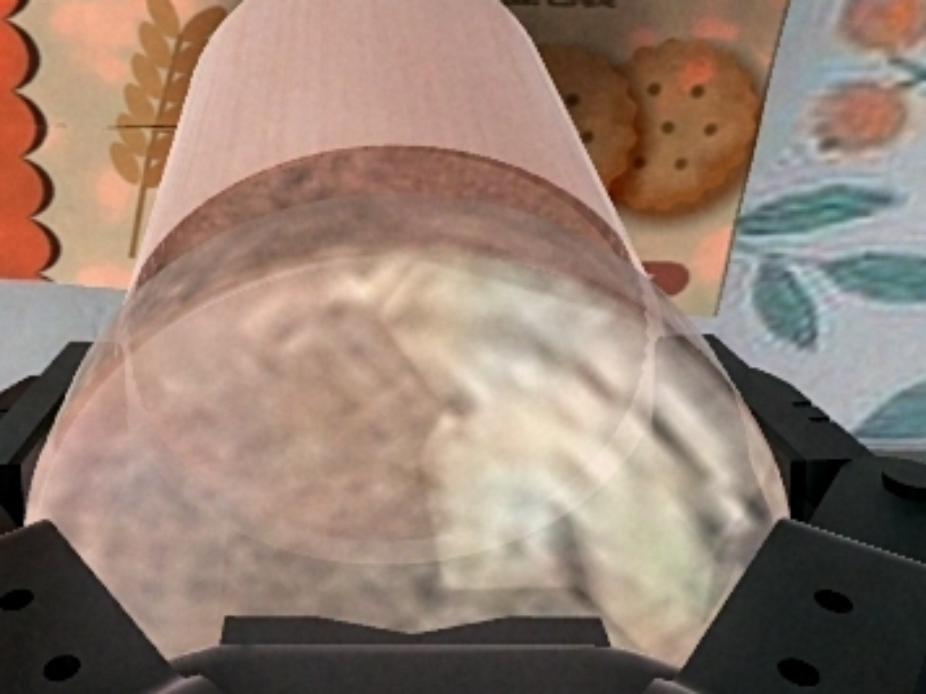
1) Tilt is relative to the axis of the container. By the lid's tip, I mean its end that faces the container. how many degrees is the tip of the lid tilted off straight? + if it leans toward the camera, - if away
-9°
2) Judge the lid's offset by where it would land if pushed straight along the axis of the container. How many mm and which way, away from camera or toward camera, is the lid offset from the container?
4.1 mm toward the camera.
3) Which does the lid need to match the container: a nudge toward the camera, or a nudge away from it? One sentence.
It needs a nudge away from the camera.
